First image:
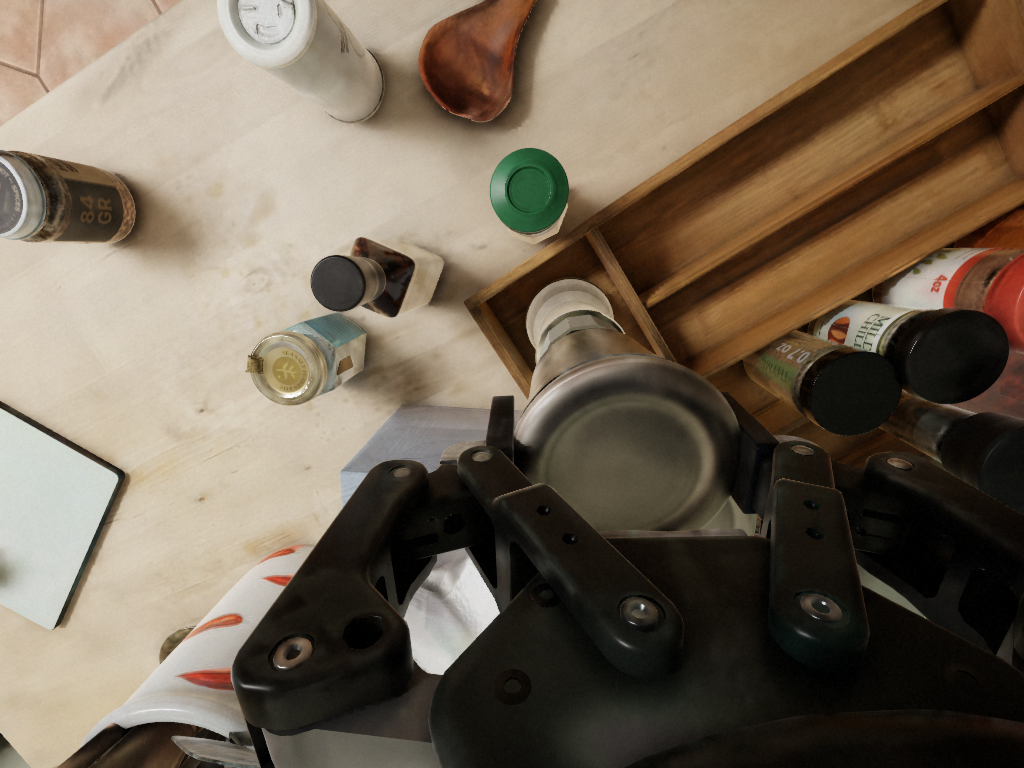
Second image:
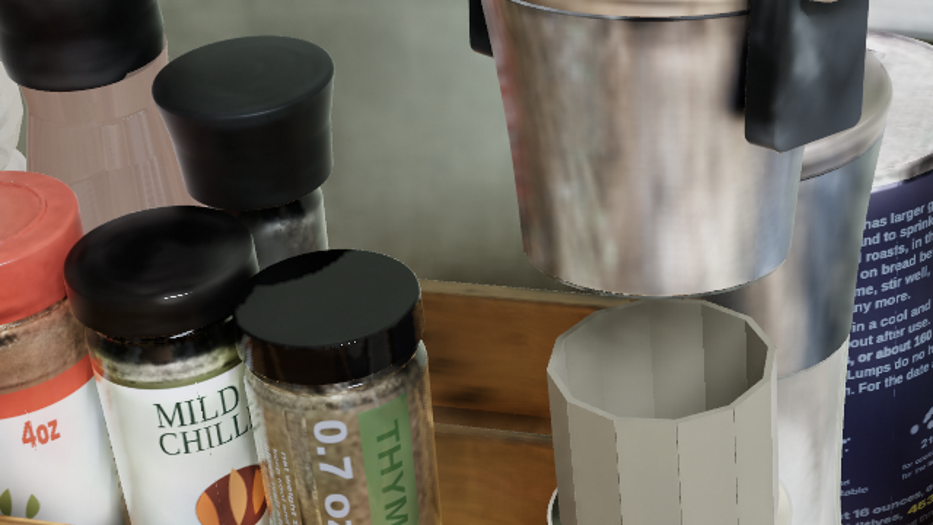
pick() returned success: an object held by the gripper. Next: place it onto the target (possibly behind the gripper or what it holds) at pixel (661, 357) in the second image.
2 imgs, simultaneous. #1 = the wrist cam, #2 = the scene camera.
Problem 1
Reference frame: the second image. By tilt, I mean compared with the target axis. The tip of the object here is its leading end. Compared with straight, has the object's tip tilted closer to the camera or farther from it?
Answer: Closer to the camera.

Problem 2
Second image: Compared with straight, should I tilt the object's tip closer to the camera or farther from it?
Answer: Farther from the camera.

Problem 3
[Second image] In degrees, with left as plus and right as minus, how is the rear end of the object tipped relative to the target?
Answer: -3.0°
